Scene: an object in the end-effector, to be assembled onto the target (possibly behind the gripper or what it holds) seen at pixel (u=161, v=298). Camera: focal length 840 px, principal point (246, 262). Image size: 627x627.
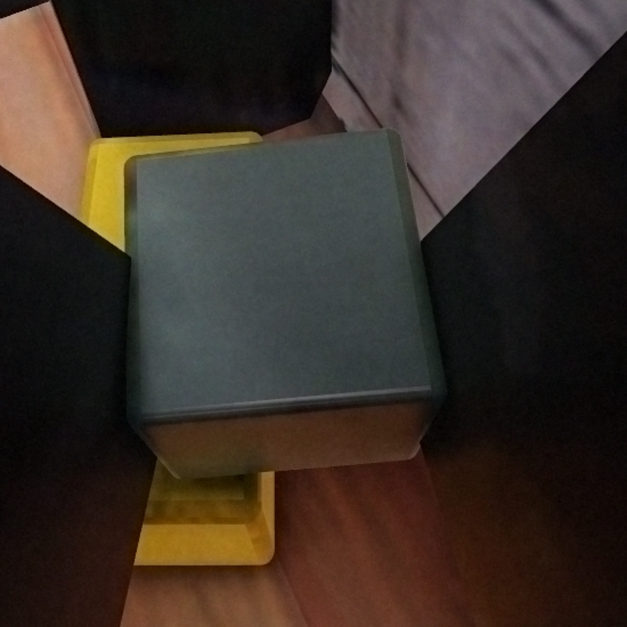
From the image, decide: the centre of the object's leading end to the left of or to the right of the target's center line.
right
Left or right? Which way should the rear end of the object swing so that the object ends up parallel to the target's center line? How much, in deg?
right, 1°
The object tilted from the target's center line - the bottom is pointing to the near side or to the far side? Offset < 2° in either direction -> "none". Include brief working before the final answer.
If it were straight, the object would be seen about 24° from end-on
It's seen about 18° from end-on
Its rear end leans 24 - 18 = 6° to the near side, so its bottom points to the far side
So: far side
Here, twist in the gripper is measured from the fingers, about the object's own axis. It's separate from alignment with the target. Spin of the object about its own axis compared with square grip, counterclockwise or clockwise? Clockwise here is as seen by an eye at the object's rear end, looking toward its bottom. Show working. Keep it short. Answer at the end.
Across its bottom, its midline runs from (169, 367) to (399, 345)
Square in the fingers, that would run from (169, 363) to (400, 350)
So it's rolled about 2° counterclockwise
So: counterclockwise
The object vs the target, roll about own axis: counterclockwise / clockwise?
counterclockwise
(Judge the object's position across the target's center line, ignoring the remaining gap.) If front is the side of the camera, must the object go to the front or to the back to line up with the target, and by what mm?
To the back, 14.1 mm.
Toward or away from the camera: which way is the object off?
Toward the camera
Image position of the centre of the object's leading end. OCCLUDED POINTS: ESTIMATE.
(283, 356)
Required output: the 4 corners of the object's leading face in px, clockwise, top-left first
(165, 265), (383, 243), (417, 460), (173, 482)
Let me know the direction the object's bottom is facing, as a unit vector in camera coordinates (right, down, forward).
[0.09, 0.42, 0.91]
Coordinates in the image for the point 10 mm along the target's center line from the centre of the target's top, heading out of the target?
(148, 262)
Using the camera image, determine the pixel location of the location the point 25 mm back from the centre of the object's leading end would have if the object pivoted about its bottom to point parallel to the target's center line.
(271, 258)
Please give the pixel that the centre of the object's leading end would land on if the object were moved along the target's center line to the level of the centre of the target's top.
(284, 362)
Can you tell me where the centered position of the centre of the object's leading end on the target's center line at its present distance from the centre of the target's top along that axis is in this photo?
(159, 292)
